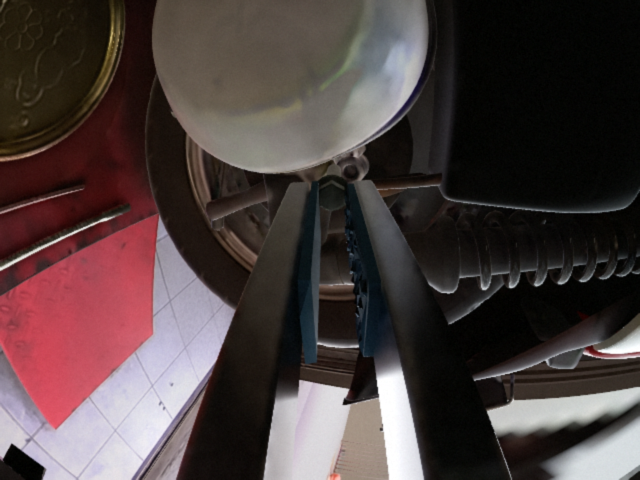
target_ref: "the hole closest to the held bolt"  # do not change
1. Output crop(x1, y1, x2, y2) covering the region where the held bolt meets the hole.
crop(280, 140, 380, 240)
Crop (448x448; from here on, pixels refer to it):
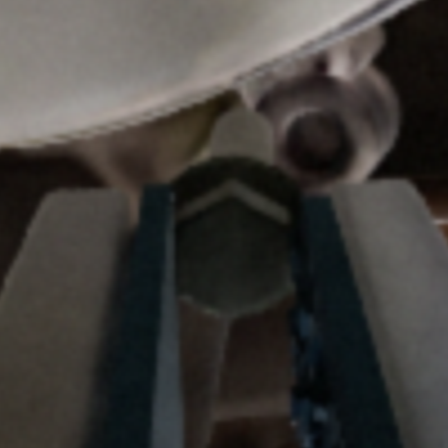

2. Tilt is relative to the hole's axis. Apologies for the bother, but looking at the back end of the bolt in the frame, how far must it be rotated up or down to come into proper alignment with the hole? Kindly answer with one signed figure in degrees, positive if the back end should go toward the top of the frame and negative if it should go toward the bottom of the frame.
+4°

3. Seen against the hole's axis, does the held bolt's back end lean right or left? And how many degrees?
right, 11°

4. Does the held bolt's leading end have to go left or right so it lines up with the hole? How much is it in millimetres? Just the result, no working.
right, 3 mm

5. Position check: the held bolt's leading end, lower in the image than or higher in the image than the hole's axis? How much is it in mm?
higher, 3 mm

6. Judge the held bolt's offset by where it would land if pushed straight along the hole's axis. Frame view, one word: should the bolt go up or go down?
down
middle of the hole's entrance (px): (311, 140)
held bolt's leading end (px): (242, 135)
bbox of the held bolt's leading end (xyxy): [212, 105, 273, 165]
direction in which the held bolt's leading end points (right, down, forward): [0.07, -0.43, 0.90]

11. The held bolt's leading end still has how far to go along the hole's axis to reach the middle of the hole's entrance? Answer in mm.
Unclear when looking along the axis: probably 12 to 28 mm. A side view would help.
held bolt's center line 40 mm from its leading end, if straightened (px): (124, 215)
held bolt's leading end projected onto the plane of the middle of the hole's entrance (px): (280, 110)
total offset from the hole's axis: 5 mm
